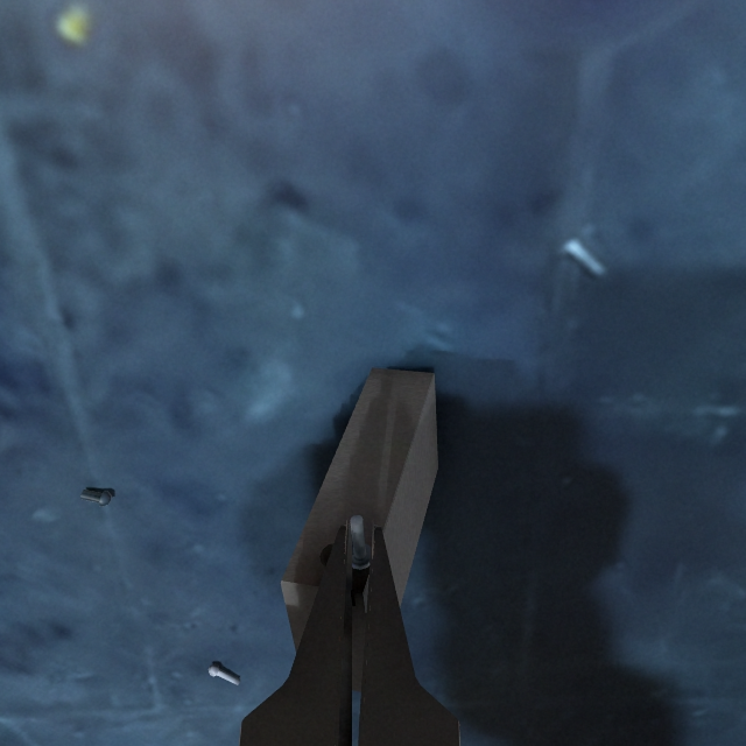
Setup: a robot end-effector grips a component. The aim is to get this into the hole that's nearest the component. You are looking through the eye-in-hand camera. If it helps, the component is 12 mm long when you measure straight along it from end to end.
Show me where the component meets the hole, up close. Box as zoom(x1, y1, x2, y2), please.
zoom(280, 460, 430, 610)
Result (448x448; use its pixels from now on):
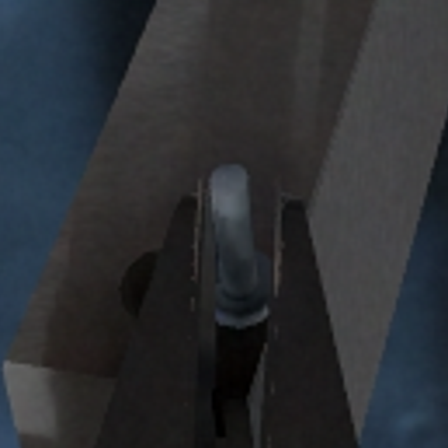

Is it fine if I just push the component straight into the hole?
Not yet. Swing the component's rear end 5° to the far side, pivoting on its leading end. Shift the component 4.0 mm left and 3.0 mm to the far side. Then slide it straight in.

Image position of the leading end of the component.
(243, 306)

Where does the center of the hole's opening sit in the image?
(169, 286)

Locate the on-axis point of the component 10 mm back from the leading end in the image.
(230, 195)

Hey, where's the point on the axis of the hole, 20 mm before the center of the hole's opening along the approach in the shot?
(130, 32)

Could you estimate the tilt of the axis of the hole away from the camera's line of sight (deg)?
41

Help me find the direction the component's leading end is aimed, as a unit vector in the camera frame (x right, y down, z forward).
[0.06, 0.75, 0.66]

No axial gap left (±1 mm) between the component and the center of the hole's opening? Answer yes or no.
Yes

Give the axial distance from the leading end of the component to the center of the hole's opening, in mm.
0.8

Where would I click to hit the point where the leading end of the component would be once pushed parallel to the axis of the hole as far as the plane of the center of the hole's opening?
(244, 315)

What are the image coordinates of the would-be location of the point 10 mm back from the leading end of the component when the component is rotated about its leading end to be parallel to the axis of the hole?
(227, 183)
